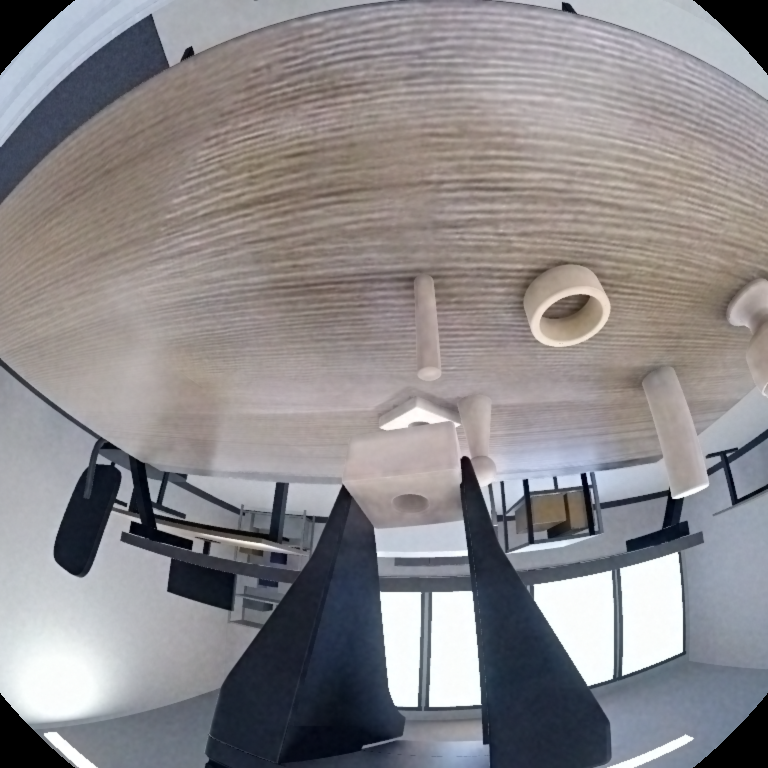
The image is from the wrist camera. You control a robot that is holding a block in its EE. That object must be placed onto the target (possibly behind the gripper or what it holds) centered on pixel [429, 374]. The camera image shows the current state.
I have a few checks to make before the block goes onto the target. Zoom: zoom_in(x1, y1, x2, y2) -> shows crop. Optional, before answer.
zoom_in(310, 350, 580, 620)
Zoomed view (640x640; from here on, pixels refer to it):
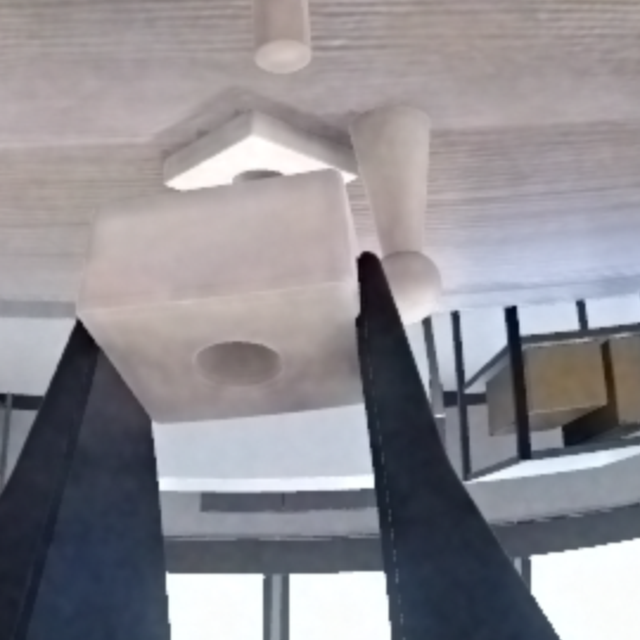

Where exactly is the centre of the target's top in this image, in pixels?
(282, 58)

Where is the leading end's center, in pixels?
(240, 258)

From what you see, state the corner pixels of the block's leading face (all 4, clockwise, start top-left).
(89, 202), (341, 162), (371, 303), (161, 330)

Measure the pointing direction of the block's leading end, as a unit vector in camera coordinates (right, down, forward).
[0.07, -0.64, 0.76]

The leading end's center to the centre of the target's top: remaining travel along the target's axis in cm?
3.2 cm

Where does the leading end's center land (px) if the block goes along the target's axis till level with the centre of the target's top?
(239, 48)

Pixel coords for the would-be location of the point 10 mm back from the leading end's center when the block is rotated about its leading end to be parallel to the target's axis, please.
(240, 334)

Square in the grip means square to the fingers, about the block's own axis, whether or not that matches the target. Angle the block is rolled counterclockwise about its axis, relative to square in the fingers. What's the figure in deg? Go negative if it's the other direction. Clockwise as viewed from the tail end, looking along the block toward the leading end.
+0.4

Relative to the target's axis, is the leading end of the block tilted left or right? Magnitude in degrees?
0.2 degrees right

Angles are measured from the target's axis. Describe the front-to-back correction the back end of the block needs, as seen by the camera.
Leaning away from the camera

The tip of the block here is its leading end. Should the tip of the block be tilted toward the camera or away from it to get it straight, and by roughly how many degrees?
Toward the camera, 17.7°

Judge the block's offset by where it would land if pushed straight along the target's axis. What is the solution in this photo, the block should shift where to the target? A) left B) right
B

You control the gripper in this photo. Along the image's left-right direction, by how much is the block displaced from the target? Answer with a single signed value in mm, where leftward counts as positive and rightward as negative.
+6 mm

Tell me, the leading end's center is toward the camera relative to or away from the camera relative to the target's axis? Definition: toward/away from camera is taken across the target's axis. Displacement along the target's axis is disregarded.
toward

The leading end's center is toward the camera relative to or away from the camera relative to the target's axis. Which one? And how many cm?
0.3 cm toward

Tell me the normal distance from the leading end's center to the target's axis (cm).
0.7
